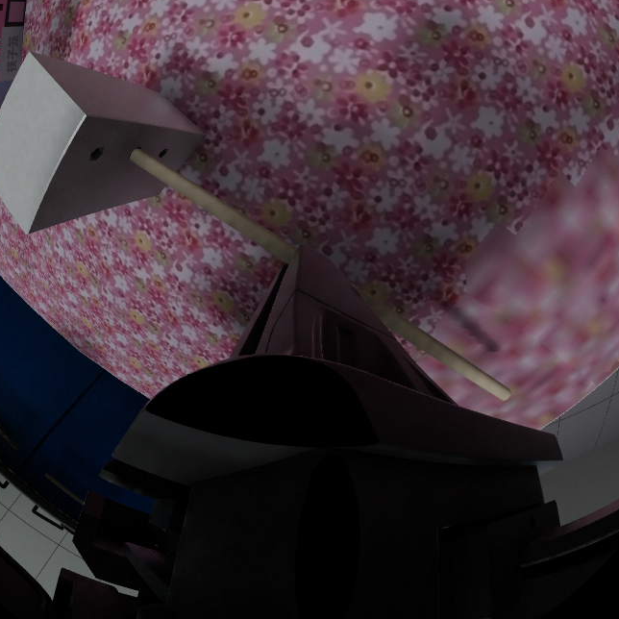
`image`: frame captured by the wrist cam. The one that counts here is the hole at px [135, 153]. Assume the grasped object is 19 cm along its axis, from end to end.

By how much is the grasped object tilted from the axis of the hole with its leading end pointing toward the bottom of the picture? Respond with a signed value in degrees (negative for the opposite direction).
11
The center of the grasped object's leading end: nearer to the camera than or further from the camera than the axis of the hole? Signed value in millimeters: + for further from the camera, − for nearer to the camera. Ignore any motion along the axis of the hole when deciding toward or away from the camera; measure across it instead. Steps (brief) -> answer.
Leading end at (133, 153), hole at (135, 153)
Gap along the axis ≈ 3.2 mm
Pushed straight in, it lands at (127, 147)
Its miss has a component of 9.6 px nearer to the camera
Scale that way ≈ 1.28 px/mm
Offset = 9.6 / 1.28 = 7.5 mm
Answer: -7.5
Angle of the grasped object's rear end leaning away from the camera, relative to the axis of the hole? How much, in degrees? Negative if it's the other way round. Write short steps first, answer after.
If it were straight, the grasped object would be seen about 65° from end-on
It's seen about 67° from end-on
Its rear end leans 67 - 65 = 2° further from the camera, so its leading end points nearer to the camera
Answer: 2
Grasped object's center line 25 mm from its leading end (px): (198, 195)
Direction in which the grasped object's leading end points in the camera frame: [-0.83, -0.54, -0.16]
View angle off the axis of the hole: 65°
